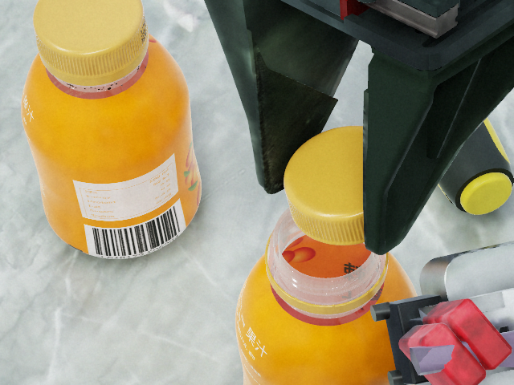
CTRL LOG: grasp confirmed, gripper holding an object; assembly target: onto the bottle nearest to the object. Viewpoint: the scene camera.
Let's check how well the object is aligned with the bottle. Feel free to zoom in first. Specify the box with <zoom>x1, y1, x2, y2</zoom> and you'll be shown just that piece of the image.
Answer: <zoom>210, 100, 480, 370</zoom>
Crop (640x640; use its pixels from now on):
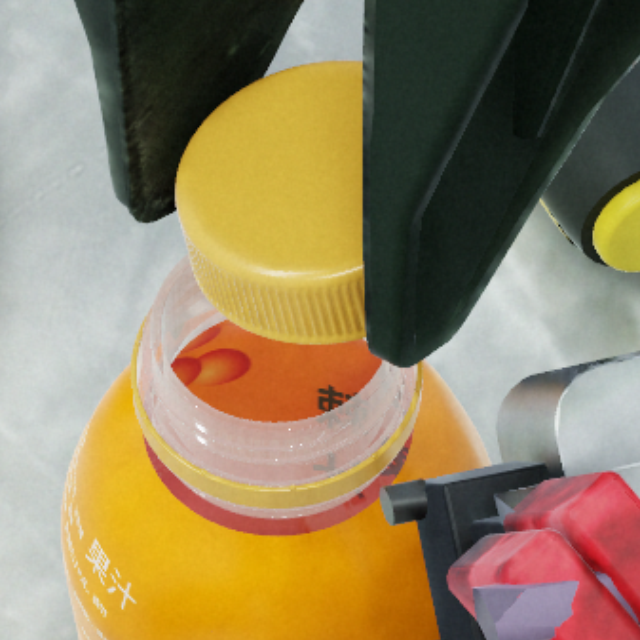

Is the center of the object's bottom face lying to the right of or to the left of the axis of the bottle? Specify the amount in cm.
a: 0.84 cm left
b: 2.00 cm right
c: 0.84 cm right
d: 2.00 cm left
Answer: c

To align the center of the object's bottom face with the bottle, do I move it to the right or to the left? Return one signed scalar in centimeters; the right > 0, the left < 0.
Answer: -0.84

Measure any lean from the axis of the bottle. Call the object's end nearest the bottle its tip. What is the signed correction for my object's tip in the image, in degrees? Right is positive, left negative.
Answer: -10°

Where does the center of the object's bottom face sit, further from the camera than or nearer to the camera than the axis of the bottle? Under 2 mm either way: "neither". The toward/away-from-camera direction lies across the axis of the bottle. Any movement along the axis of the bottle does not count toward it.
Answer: further

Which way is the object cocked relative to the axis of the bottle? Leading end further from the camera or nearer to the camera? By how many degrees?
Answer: nearer, 6°

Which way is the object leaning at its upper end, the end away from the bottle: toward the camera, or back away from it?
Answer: Back away from it

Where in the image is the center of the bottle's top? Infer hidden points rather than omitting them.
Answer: (275, 324)

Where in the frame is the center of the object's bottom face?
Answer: (336, 228)

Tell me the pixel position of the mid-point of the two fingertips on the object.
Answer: (332, 242)

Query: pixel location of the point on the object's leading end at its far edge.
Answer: (337, 118)

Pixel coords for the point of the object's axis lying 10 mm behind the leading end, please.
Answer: (323, 179)

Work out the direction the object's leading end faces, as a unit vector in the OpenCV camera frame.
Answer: [0.22, 0.65, 0.73]

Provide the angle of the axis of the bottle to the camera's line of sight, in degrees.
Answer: 34°

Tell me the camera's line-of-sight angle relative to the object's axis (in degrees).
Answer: 42°

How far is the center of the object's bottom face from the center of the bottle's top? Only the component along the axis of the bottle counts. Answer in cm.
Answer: 1.28 cm

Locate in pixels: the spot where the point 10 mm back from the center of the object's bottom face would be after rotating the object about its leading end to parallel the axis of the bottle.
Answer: (336, 184)

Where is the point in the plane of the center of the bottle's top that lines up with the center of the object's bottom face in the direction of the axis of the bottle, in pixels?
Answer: (336, 282)
